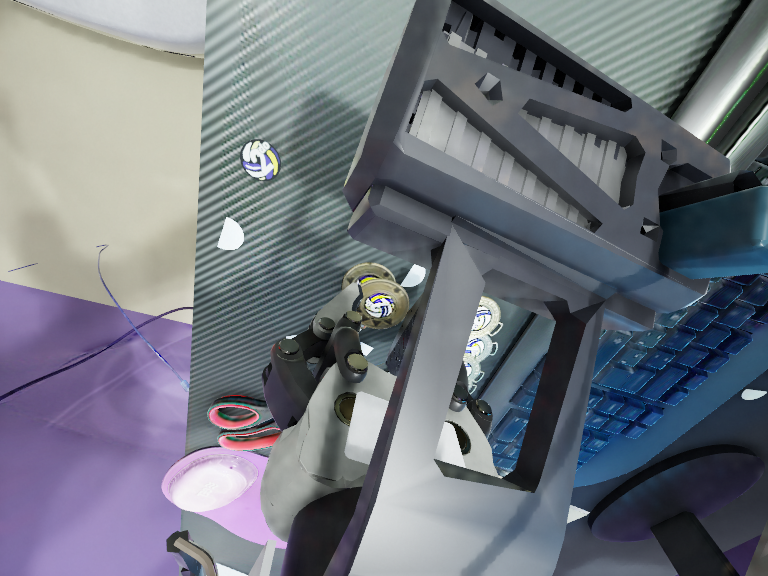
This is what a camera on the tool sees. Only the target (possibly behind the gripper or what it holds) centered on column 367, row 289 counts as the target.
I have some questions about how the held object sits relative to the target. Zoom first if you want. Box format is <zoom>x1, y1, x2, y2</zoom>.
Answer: <zoom>330, 230, 450, 350</zoom>
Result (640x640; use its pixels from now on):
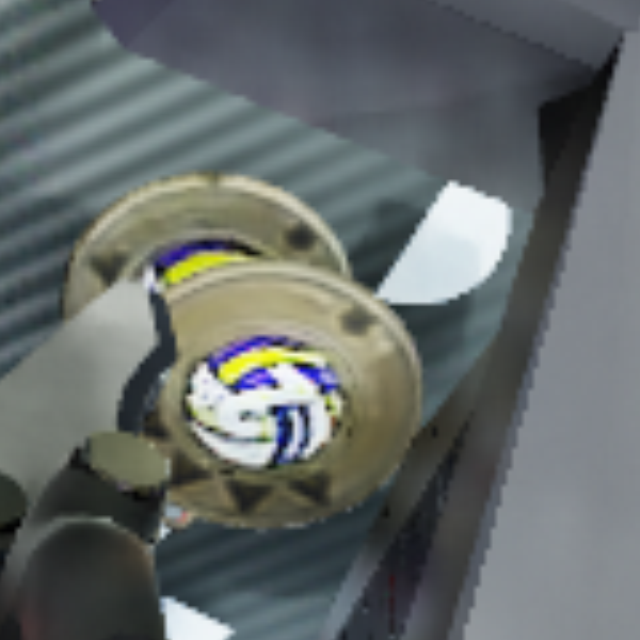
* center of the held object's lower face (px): (254, 404)
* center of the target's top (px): (198, 317)
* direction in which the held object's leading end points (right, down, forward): [-0.02, -0.53, 0.85]
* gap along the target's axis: 19 mm
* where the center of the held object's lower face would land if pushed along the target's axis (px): (253, 318)
